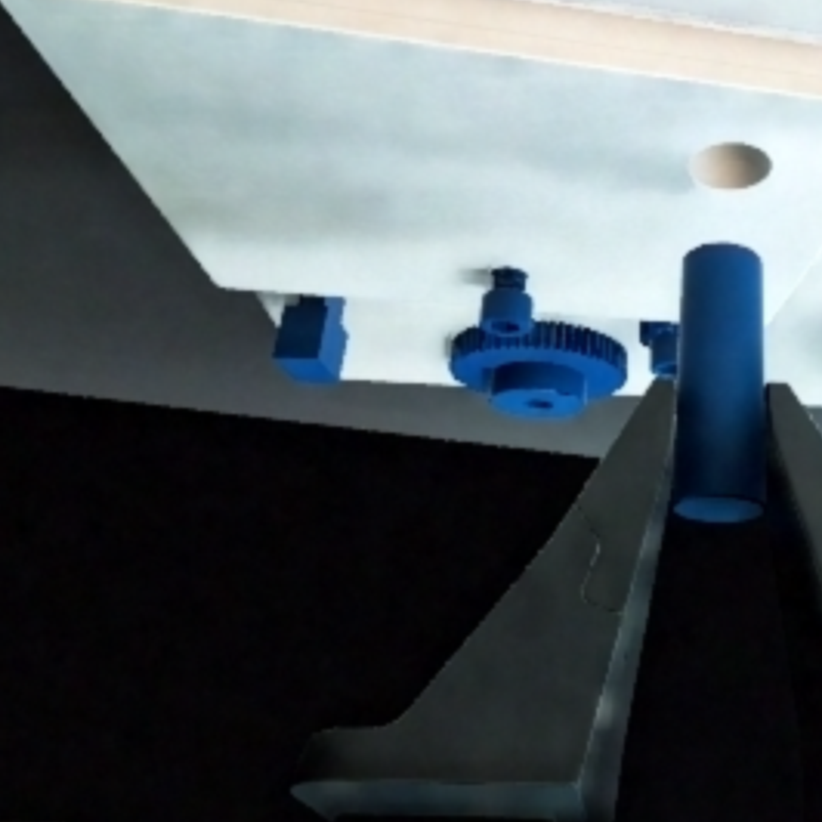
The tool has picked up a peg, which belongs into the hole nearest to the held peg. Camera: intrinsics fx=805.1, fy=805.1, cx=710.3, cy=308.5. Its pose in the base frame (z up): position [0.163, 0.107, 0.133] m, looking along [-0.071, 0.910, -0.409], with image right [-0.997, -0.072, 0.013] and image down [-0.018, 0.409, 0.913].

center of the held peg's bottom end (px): (722, 262)
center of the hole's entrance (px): (730, 168)
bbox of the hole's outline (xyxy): [689, 143, 771, 190]
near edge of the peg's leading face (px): (721, 240)
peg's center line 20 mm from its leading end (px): (720, 353)
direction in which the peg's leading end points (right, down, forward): [0.02, -0.87, 0.49]
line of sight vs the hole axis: 56°
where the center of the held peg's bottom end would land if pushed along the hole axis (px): (720, 179)
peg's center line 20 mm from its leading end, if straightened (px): (724, 357)

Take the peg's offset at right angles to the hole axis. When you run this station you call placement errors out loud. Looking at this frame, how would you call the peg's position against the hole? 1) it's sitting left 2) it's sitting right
1

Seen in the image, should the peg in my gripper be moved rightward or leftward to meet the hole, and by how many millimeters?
Rightward, 2.1 mm

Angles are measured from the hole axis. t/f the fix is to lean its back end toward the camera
false

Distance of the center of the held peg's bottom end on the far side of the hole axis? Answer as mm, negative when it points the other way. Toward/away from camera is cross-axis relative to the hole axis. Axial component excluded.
4.2

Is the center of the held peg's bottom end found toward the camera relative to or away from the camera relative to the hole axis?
away

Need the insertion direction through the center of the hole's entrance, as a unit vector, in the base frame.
[0.00, 0.00, -1.00]

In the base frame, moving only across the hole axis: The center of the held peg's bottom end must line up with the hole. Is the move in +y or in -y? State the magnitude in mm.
-y, 4.4 mm

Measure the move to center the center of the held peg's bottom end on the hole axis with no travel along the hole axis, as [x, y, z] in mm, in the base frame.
[-1.6, -4.4, 0.0]

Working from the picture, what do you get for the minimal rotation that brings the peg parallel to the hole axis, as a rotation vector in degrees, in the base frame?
[-5, -2, 0]
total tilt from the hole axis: 5°
